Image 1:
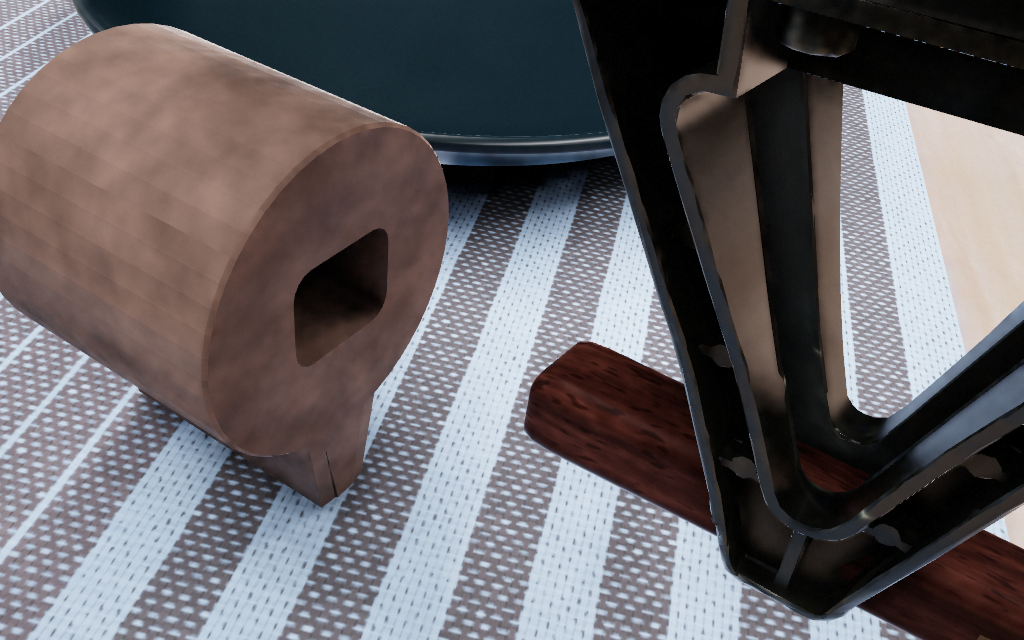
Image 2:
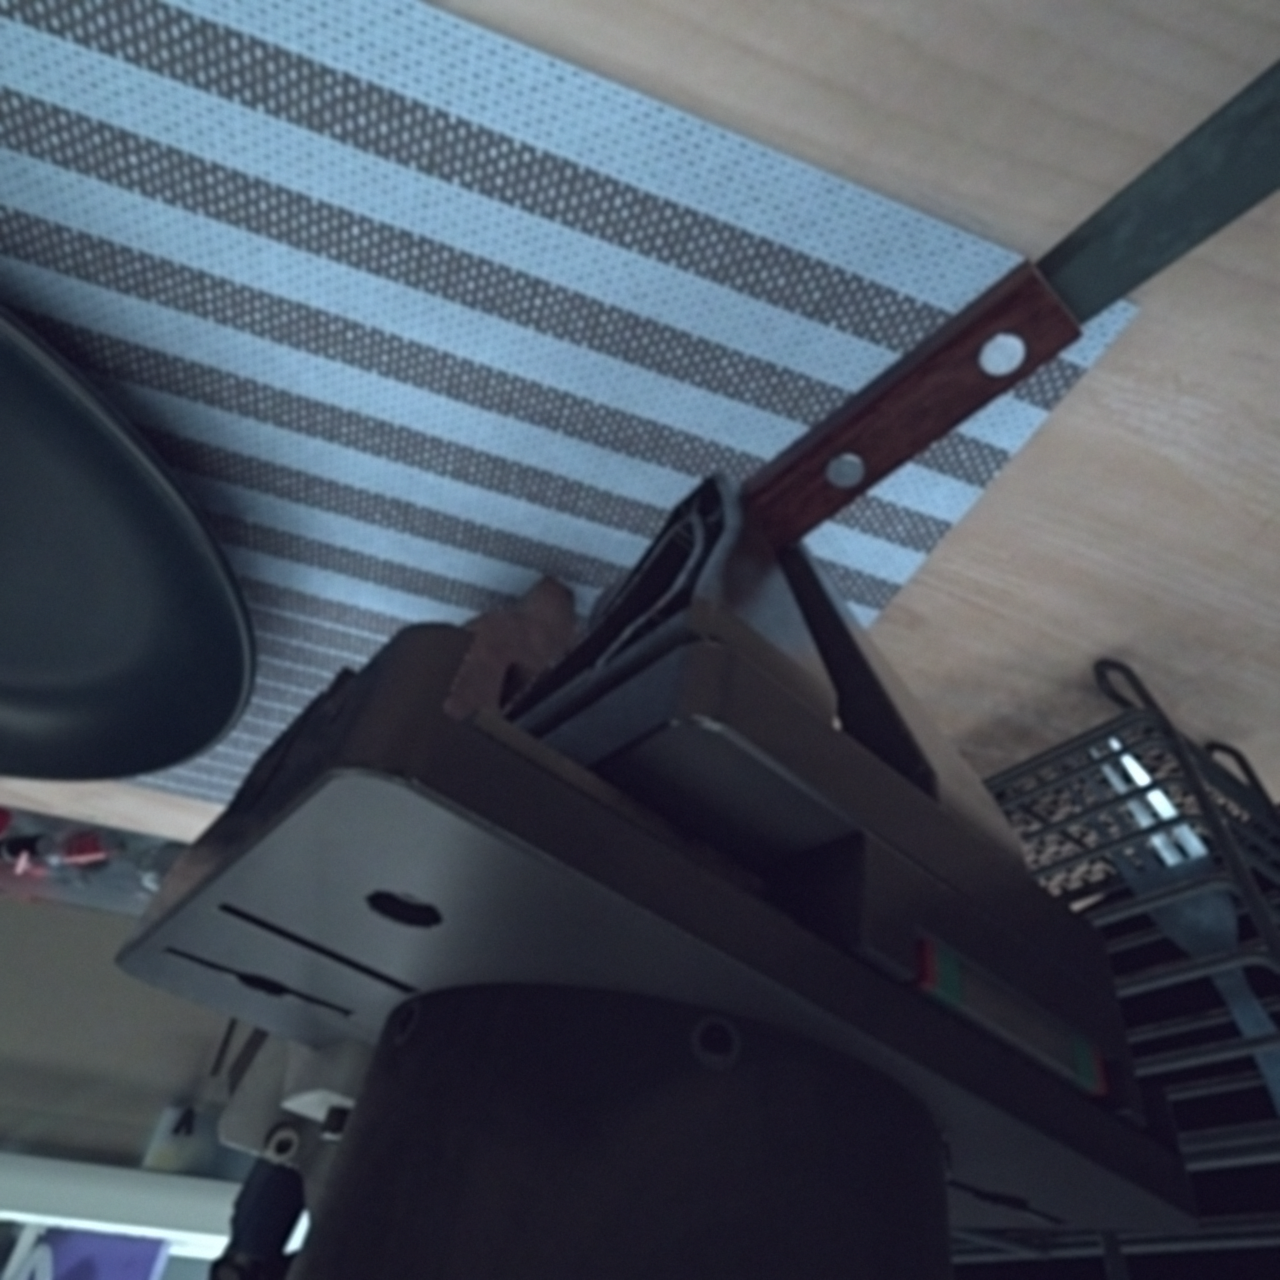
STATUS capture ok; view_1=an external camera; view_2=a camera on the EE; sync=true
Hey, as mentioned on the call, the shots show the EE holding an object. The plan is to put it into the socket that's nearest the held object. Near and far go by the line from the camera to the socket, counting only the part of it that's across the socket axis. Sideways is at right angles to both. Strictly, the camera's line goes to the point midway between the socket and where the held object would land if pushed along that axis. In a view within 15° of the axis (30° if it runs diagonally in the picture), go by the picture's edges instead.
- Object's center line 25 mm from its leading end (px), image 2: (691, 571)
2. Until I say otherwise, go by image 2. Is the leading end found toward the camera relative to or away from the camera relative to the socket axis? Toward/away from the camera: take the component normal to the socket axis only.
Toward
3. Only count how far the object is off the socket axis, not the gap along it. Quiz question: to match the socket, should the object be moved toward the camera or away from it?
Away from it
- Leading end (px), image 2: (612, 631)
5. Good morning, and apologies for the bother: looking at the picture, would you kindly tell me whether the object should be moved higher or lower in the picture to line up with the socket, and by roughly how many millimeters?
Lower, by 2.2 mm
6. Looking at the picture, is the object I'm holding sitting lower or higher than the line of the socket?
higher
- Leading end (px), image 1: (549, 384)
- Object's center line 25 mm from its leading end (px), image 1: (721, 469)
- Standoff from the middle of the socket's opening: 33.3 mm
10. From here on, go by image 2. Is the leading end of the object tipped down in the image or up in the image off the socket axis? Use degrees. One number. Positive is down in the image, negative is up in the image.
-1
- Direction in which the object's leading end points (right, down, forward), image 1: [-0.83, -0.40, 0.40]
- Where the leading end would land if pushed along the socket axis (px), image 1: (356, 284)
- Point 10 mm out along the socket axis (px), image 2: (561, 683)
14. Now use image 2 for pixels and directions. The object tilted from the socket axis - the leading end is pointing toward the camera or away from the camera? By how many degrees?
1° away
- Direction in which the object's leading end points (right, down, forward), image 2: [-0.64, 0.46, 0.62]
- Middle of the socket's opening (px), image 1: (343, 297)
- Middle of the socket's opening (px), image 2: (537, 702)
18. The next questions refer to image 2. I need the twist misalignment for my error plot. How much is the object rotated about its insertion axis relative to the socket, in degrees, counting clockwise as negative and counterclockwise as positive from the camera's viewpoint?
-7°
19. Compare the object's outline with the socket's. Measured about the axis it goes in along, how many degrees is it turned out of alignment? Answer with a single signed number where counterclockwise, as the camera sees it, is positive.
-7 degrees
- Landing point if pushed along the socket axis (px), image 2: (526, 699)
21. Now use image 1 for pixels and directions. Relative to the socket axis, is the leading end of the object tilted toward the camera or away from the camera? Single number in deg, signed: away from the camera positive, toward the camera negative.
1
